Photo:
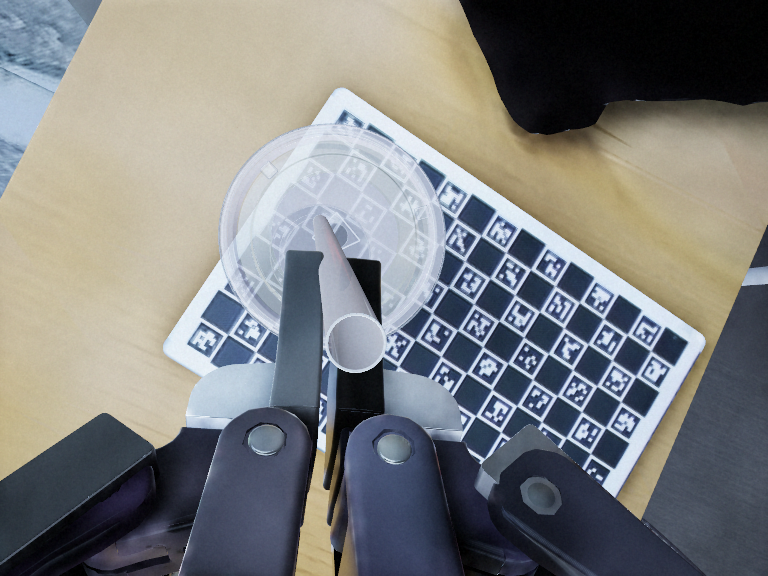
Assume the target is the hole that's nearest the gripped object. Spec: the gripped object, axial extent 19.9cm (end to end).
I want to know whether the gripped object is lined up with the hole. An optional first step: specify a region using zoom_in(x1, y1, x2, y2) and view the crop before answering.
zoom_in(270, 170, 390, 290)
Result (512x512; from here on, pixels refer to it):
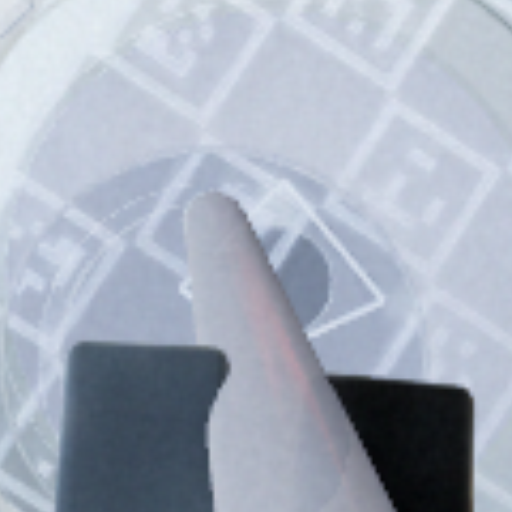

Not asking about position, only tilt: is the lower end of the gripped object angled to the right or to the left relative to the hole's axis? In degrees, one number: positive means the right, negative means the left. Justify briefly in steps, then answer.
Lower end at (215, 222)
50 mm back along its center line: (226, 261)
If it were straight, that would be at (233, 148)
The difference has a component of 6.2 px to the left
At about 13.28 px/mm, that's 6.2 / 13.28 = 0.5 mm
Its tail end leans asin(0.5 / 50) = 1° that way, so its lower end points to the right
=> +1

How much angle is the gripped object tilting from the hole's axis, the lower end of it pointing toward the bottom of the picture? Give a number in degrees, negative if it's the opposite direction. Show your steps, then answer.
Lower end at (215, 222)
50 mm back along its center line: (226, 261)
If it were straight, that would be at (233, 148)
The difference has a component of 112.2 px toward the bottom of the picture
At about 13.22 px/mm, that's 112.2 / 13.22 = 8.5 mm
Its tail end leans asin(8.5 / 50) = 10° that way, so its lower end points toward the top of the picture
=> -10

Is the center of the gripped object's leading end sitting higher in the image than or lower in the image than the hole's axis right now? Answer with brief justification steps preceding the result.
Lower end at (215, 222), hole at (289, 271)
Gap along the axis ≈ 28.0 mm
Pushed straight in, it lands at (207, 252)
Its miss has a component of 17.9 px toward the top of the picture
Scale that way ≈ 9.64 px/mm
Offset = 17.9 / 9.64 = 1.9 mm
=> higher
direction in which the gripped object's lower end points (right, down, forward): [-0.11, -0.16, 0.98]
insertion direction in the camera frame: [-0.12, 0.01, 0.99]
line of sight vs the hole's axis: 6°
